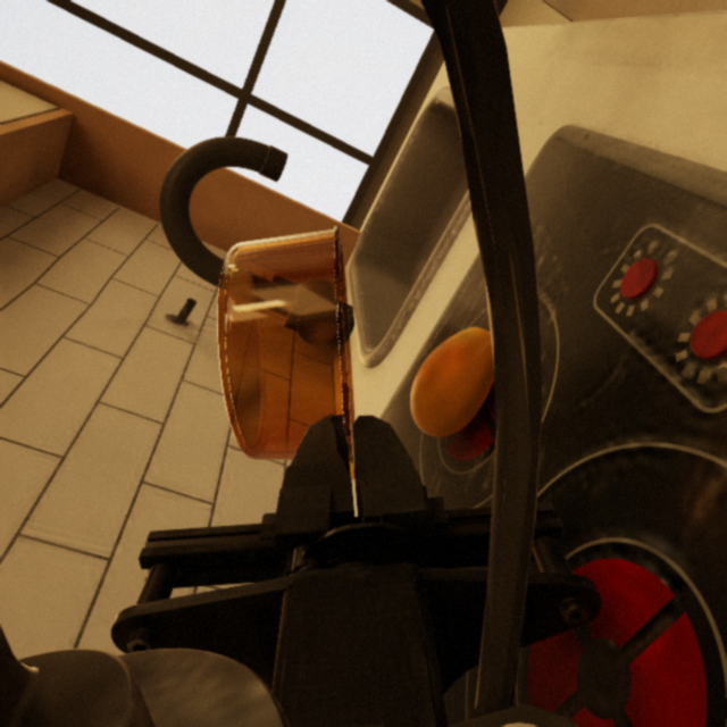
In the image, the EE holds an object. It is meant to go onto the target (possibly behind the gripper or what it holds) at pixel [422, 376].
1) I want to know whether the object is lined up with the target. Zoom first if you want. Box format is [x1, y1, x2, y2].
[180, 140, 590, 550]
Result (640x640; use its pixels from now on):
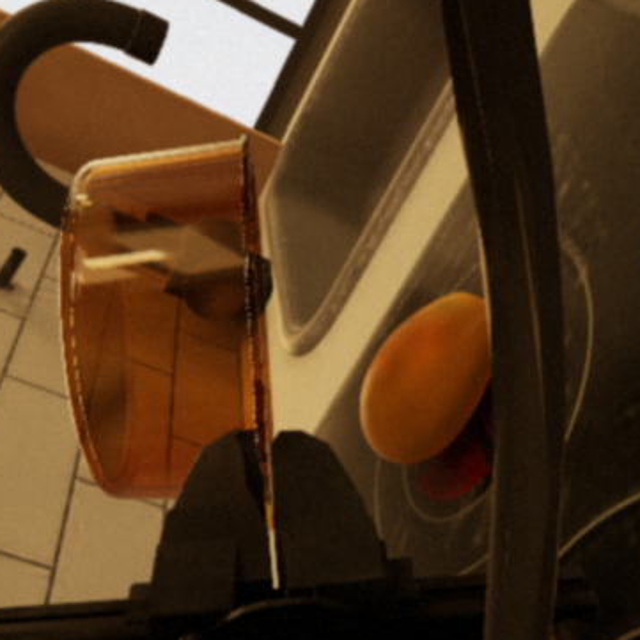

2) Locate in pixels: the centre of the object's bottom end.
(263, 320)

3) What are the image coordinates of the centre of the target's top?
(378, 369)

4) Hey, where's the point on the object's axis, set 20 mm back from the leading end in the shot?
(177, 326)

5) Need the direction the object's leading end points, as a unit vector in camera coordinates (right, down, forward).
[1.00, -0.07, 0.00]

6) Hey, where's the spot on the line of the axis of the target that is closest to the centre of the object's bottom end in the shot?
(262, 321)

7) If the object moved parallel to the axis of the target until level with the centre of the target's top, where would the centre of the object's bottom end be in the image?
(379, 368)

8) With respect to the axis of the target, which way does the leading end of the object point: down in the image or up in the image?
up

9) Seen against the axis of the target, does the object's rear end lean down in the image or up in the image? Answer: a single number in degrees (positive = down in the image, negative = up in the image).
+26

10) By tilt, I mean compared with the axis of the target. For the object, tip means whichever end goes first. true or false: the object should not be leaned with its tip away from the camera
false

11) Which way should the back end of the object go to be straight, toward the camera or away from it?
Toward the camera, by 15°.
